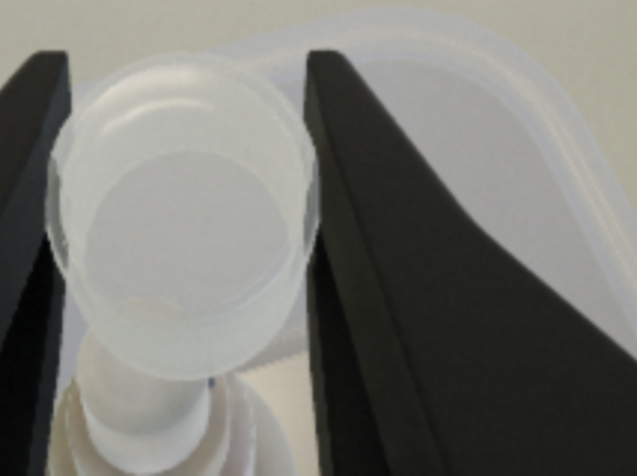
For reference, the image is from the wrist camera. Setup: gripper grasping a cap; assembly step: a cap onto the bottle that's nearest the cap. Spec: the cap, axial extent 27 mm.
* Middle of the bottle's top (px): (142, 359)
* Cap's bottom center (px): (188, 254)

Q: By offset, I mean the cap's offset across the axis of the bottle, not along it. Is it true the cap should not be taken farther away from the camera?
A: Yes

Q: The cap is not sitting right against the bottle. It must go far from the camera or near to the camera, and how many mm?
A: Near to the camera, by 1.7 mm.
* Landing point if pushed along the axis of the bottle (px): (192, 334)
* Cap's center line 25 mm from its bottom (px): (183, 188)

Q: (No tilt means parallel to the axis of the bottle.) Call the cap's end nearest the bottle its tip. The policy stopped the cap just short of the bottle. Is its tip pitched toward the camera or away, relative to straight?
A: Its tip is pitched away from the camera.

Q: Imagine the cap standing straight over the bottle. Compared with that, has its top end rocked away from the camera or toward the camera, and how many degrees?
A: Toward the camera, 13.2 degrees.
